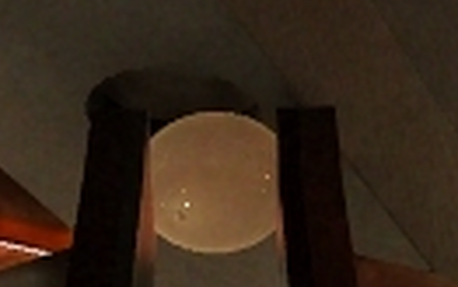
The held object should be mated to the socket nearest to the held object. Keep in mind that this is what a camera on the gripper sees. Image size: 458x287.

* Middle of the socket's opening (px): (173, 116)
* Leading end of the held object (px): (215, 163)
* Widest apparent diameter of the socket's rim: 178 px
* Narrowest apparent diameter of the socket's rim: 92 px
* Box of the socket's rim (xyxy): [85, 67, 262, 161]
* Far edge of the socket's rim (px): (169, 161)
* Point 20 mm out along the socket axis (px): (155, 259)
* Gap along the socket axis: 5.3 mm
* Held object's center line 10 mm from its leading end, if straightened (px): (207, 235)
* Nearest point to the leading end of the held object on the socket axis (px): (168, 153)

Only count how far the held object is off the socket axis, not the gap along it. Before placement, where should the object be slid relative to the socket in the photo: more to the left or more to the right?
It should be slid more to the left.

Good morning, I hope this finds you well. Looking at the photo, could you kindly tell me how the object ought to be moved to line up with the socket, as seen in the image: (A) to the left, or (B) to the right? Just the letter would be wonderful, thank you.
A

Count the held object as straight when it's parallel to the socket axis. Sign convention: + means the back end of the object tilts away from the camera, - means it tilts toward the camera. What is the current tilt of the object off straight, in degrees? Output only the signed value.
-23

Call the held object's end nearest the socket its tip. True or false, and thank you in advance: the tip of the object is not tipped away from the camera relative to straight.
False
